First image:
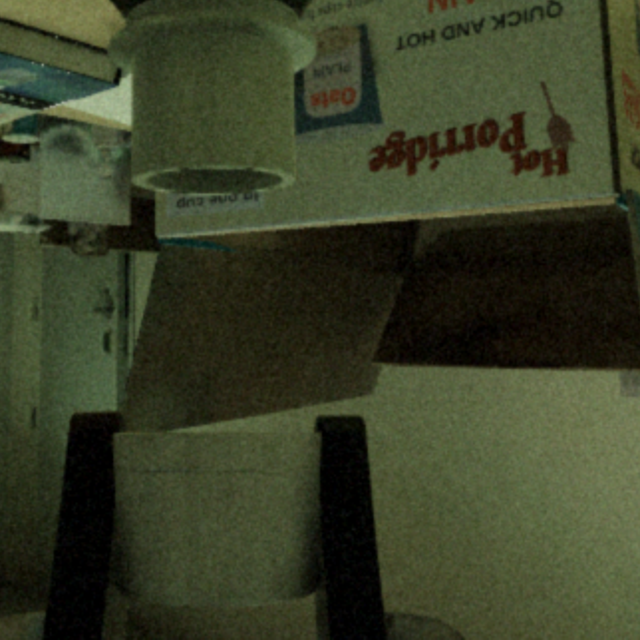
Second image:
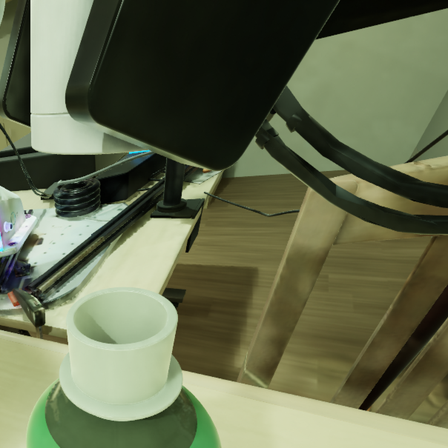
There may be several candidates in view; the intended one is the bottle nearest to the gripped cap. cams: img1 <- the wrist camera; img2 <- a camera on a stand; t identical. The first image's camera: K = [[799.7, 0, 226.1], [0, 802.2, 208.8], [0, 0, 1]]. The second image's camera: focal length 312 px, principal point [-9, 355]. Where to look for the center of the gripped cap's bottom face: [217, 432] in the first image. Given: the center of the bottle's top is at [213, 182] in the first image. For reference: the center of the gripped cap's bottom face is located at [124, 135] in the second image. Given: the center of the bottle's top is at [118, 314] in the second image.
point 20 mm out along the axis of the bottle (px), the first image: [215, 314]
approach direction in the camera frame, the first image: [-0.01, -0.99, 0.14]
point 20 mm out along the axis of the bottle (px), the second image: [121, 235]
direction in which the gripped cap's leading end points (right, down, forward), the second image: [0.12, 0.76, 0.64]
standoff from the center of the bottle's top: 37 mm
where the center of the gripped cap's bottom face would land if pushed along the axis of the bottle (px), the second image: [118, 315]
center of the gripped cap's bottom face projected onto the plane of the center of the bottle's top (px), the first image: [215, 182]

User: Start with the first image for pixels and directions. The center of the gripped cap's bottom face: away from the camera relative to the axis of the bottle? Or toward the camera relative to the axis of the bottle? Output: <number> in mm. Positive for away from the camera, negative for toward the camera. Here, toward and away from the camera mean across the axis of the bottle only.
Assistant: 0

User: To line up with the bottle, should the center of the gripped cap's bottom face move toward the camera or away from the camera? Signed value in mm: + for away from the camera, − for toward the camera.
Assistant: 0

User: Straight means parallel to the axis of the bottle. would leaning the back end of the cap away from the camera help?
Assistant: yes
